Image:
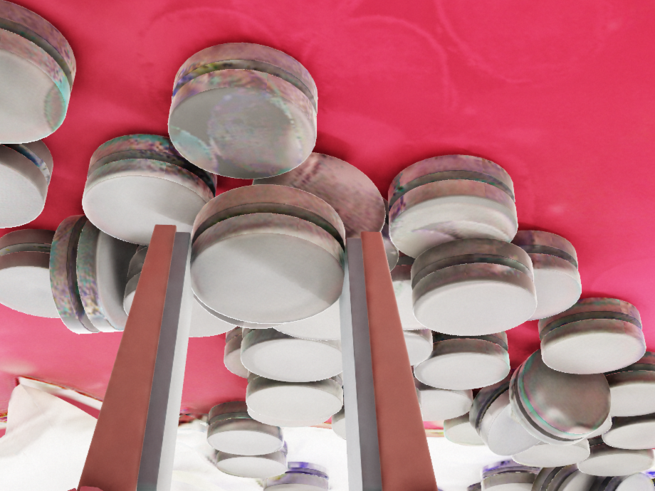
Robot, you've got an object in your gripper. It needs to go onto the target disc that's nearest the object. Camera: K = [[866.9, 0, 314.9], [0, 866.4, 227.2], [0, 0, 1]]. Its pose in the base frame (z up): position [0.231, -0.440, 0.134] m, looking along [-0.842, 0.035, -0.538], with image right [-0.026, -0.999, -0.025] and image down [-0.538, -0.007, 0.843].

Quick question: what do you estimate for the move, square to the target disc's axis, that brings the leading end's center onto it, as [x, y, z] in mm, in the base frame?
[8.1, 6.6, 0.0]
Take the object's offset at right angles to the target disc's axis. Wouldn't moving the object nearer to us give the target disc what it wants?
Yes
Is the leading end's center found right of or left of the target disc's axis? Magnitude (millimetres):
Right, 7.6 mm
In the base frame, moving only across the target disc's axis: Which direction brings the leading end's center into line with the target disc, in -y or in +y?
+y
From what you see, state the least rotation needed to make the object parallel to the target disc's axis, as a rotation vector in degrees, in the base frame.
[-1, -6, 0]
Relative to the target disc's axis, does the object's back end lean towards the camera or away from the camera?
Towards
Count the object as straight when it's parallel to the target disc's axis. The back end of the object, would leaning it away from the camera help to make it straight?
Yes
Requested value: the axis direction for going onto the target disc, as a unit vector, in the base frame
[0.00, 0.00, -1.00]
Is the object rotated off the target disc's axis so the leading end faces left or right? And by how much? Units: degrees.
0 deg
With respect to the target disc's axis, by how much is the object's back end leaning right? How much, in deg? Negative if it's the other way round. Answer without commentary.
0
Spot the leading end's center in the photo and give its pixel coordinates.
[269, 233]
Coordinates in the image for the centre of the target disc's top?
[242, 136]
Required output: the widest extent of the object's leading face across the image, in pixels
152 px
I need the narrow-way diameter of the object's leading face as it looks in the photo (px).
94 px
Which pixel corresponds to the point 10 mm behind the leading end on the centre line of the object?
[267, 270]
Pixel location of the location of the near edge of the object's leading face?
[274, 183]
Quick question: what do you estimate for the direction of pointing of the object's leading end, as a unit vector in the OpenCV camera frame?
[0.00, -0.78, 0.63]
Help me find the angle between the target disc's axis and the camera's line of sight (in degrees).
52 deg
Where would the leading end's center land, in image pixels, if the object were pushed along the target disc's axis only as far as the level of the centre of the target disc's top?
[274, 158]
